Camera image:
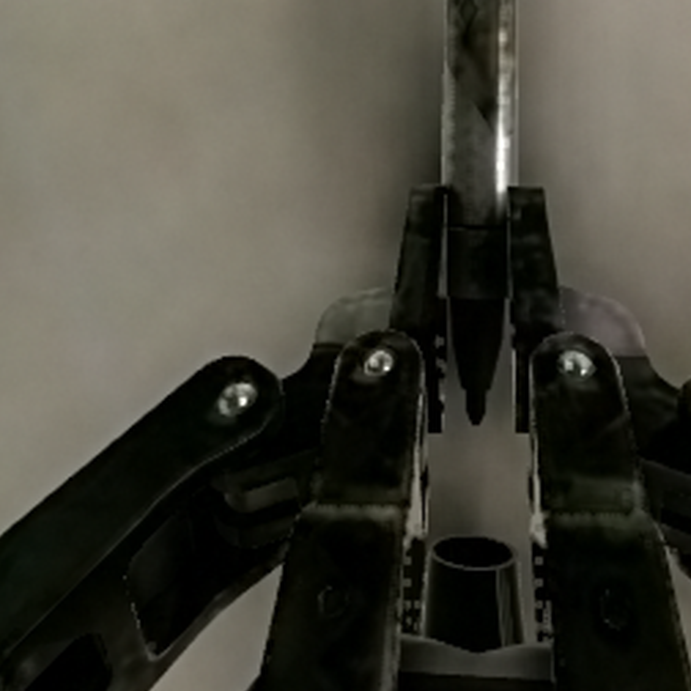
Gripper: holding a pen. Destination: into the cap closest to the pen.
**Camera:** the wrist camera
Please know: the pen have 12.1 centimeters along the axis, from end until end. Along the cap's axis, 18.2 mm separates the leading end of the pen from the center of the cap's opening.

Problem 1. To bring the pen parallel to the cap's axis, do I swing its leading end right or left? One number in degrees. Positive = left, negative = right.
0

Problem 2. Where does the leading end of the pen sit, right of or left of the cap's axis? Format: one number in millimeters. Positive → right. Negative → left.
0.0

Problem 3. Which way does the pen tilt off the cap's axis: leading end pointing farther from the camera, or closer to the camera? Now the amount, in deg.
farther, 8 deg

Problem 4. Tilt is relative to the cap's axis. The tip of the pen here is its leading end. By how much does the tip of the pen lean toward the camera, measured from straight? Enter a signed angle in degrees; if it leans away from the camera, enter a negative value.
-8°

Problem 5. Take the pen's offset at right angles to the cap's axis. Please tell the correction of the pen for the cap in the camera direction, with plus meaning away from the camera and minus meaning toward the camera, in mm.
-4.5 mm

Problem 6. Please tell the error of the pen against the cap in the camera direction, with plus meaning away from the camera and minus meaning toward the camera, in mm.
+4.5 mm
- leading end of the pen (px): [475, 426]
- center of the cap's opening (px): [472, 551]
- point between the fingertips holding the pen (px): [477, 224]
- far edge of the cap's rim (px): [473, 536]
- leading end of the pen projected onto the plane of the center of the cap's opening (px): [473, 541]
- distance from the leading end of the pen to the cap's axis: 4.5 mm
